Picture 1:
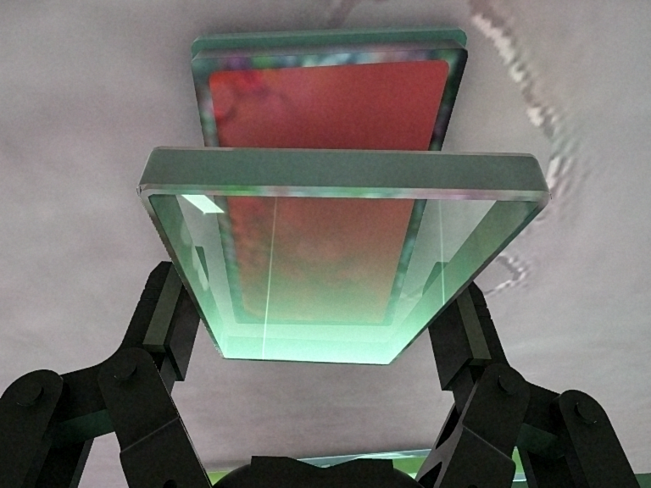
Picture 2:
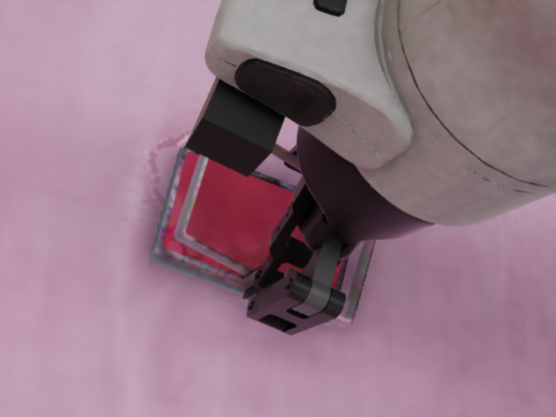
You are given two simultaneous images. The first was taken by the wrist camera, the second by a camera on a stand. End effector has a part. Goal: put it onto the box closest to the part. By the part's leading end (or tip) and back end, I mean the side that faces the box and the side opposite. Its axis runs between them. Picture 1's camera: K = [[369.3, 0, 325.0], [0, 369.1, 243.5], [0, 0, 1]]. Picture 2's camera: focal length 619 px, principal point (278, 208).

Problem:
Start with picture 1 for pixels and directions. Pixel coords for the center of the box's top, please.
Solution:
(318, 227)
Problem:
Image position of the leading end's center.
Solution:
(318, 283)
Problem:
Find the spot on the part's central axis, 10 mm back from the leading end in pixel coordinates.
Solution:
(317, 311)
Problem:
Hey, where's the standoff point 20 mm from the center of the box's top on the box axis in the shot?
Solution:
(319, 266)
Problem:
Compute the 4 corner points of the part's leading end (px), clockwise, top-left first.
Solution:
(129, 121), (543, 155), (389, 344), (224, 337)
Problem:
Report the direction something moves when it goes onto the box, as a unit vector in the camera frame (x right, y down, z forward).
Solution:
[-0.02, -0.67, 0.74]
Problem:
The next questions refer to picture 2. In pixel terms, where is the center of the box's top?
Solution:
(260, 229)
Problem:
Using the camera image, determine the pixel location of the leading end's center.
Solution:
(279, 223)
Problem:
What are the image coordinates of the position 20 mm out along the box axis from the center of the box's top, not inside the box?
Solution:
(269, 220)
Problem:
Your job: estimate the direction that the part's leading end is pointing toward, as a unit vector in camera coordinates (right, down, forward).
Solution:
[-0.53, 0.19, 0.83]
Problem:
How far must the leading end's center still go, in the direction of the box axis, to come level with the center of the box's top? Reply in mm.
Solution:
22 mm
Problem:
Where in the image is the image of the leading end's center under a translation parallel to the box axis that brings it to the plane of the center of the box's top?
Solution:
(269, 233)
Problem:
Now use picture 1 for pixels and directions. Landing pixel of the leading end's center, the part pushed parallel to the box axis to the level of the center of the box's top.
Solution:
(318, 240)
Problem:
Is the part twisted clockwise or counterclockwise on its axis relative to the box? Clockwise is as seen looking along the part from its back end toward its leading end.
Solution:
clockwise
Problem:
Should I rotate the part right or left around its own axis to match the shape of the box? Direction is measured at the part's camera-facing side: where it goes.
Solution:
left
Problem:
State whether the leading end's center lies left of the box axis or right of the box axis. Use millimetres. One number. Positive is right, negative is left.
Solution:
0
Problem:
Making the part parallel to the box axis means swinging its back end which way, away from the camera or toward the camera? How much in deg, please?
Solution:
toward, 16°
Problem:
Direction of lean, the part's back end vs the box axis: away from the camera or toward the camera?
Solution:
away
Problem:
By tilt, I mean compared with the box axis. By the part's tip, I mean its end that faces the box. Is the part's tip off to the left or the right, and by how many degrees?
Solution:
The right, 2°
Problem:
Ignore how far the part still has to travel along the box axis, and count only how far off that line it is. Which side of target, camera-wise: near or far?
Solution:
Far.
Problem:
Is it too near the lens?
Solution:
No
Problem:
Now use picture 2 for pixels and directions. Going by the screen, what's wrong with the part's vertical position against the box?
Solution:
It's low
